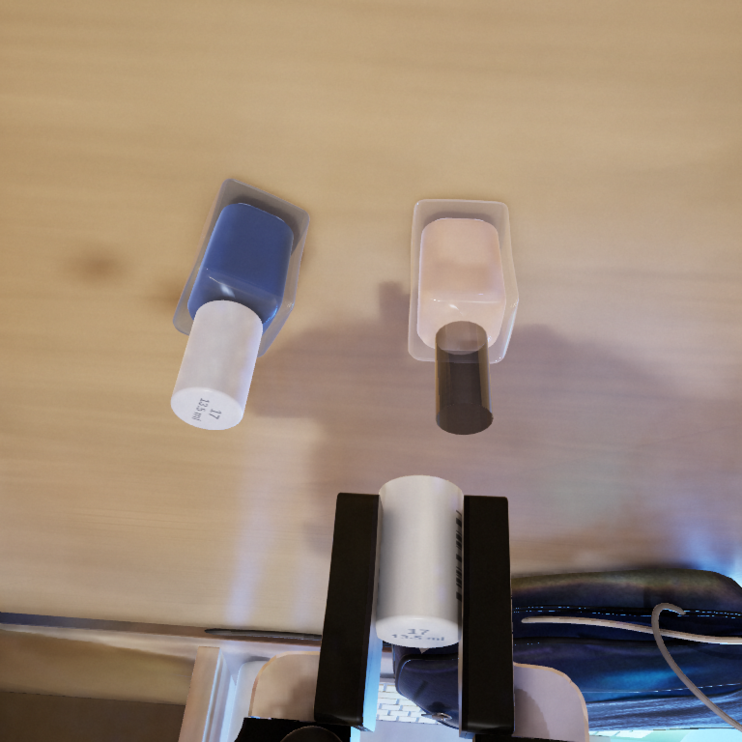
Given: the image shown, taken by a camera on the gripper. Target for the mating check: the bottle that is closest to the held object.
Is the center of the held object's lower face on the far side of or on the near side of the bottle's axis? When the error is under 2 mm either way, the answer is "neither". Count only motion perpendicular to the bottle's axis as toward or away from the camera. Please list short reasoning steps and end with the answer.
Leading end at (420, 495), bottle at (464, 419)
Gap along the axis ≈ 22.4 mm
Pushed straight on, it lands at (421, 406)
Its miss has a component of 13.9 px to the near side
Scale that way ≈ 2.52 px/mm
Offset = 13.9 / 2.52 = 5.5 mm
So: near side
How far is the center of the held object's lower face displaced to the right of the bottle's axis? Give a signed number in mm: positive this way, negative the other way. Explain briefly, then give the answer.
Leading end at (420, 495), bottle at (464, 419)
Gap along the axis ≈ 22.4 mm
Pushed straight on, it lands at (421, 406)
Its miss has a component of 42.1 px left
Scale that way ≈ 4.42 px/mm
Offset = 42.1 / 4.42 = 9.5 mm
So: -9.5
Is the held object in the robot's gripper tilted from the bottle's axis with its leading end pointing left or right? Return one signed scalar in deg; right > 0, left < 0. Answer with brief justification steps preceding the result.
Leading end at (420, 495)
20 mm back along its center line: (418, 593)
If it were straight, that would be at (419, 593)
The difference has a component of 1.0 px left
At about 5.44 px/mm, that's 1.0 / 5.44 = 0.2 mm
Its rear end leans asin(0.2 / 20) = 1° that way, so its leading end points right
So: 1
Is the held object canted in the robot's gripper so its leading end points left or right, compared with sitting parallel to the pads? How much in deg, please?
left, 1°
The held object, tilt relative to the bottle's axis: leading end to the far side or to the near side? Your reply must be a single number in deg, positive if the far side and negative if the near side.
0
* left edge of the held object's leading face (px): (378, 495)
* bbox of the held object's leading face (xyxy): [378, 474, 463, 514]
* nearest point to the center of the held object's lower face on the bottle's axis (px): (467, 508)
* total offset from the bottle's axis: 11.0 mm
